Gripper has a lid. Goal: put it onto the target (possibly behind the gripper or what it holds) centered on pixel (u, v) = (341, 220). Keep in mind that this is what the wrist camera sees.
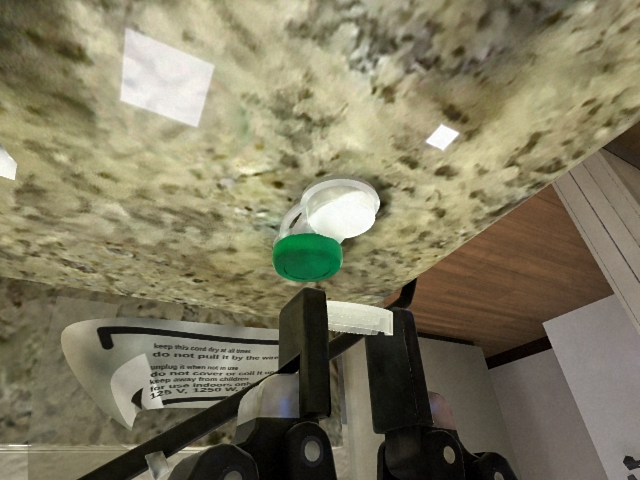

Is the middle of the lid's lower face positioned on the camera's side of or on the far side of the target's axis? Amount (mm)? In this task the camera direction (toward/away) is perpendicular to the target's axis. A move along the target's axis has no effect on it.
5.5 mm to the far side
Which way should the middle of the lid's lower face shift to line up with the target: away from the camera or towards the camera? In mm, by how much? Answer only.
5.5 mm towards
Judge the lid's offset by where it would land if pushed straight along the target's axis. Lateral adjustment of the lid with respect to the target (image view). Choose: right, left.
Right
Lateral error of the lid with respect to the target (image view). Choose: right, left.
Left
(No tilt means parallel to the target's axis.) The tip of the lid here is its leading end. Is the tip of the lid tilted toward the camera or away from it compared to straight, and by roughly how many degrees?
Toward the camera, 17.4°
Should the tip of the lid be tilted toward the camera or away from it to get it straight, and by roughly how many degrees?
Away from the camera, 17.4°
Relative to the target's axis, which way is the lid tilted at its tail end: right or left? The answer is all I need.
left
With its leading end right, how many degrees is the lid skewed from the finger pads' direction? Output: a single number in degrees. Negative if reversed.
-1.1
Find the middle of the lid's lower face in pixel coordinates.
[347, 308]
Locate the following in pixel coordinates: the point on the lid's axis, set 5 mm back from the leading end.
[346, 322]
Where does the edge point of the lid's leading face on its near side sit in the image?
[343, 301]
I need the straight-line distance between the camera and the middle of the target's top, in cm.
14.0 cm
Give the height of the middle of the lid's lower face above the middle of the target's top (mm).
34.5
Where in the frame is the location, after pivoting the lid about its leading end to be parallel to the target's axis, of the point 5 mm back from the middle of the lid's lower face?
[348, 321]
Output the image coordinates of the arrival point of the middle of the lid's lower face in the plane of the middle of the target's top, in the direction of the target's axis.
[340, 229]
